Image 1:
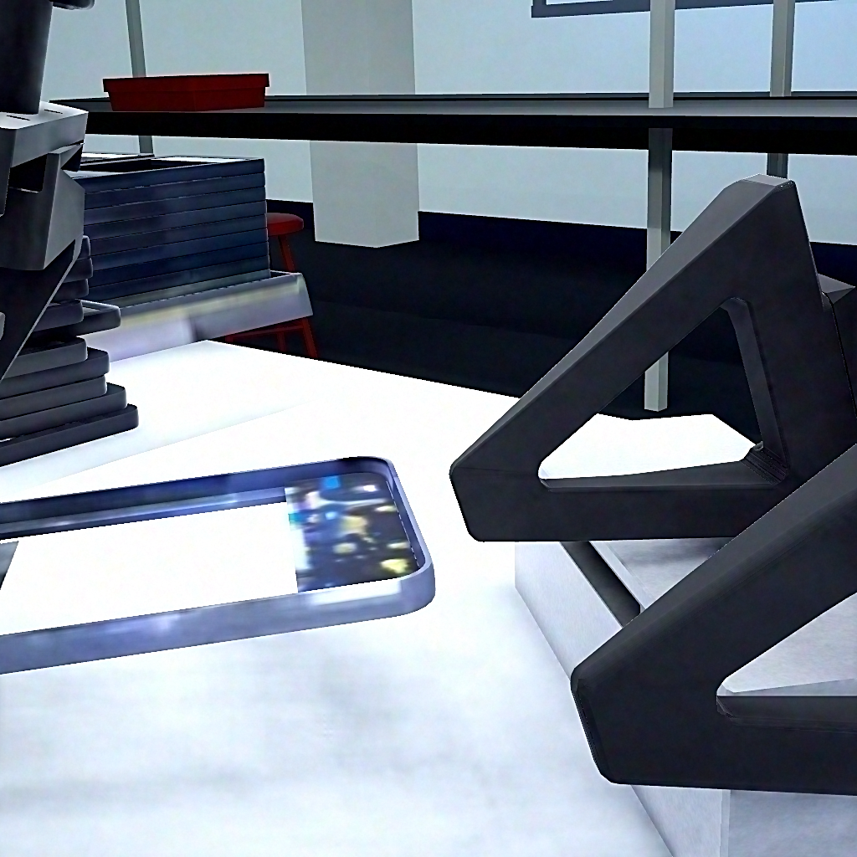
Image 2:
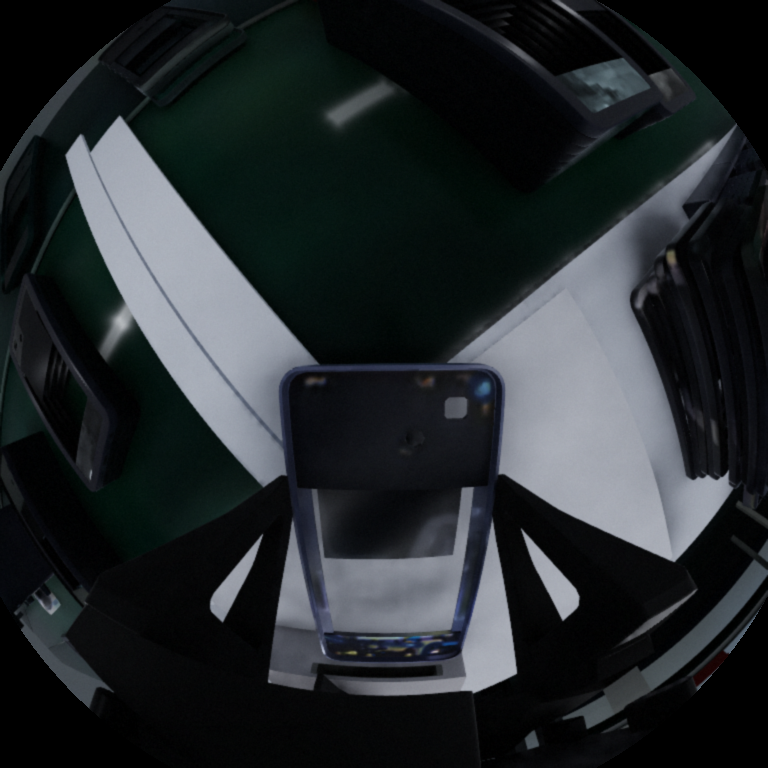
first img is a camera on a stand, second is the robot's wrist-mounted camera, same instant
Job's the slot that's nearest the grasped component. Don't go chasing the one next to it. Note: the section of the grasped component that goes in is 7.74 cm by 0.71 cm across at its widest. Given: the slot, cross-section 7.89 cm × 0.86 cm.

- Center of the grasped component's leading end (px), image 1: x=413, y=520
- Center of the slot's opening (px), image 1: x=577, y=546
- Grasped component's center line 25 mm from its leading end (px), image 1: x=293, y=537
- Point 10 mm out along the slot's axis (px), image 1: x=530, y=551
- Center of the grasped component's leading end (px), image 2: x=392, y=658
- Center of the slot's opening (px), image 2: x=376, y=672
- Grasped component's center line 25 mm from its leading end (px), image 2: x=392, y=637
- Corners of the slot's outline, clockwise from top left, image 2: x=318, y=663, x=435, y=665, x=437, y=675, x=316, y=673
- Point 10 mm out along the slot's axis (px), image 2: x=375, y=666
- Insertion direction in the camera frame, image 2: [0.03, 0.98, 0.19]
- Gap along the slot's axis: 32.3 mm
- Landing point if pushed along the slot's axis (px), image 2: x=393, y=678
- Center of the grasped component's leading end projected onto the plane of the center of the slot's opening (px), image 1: x=563, y=506
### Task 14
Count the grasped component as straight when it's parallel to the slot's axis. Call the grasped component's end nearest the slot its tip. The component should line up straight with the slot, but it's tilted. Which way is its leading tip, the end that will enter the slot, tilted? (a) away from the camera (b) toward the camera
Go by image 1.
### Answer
b
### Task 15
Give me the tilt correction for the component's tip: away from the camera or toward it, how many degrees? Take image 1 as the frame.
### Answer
Away from the camera, 2.3°
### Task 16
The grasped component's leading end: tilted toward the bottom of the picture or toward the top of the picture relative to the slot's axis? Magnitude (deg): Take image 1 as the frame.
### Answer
2.7 degrees up
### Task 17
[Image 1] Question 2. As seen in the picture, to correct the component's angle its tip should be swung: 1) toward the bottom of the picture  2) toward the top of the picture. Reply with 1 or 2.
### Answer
1
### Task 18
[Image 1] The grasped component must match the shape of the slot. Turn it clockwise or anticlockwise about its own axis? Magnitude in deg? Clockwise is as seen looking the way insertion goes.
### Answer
0.4 degrees clockwise
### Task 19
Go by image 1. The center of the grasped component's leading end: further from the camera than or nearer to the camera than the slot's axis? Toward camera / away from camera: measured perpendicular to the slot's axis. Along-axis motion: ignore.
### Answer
Further
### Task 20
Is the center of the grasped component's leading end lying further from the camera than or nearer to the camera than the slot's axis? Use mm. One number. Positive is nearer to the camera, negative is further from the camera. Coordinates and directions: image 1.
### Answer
-8.5
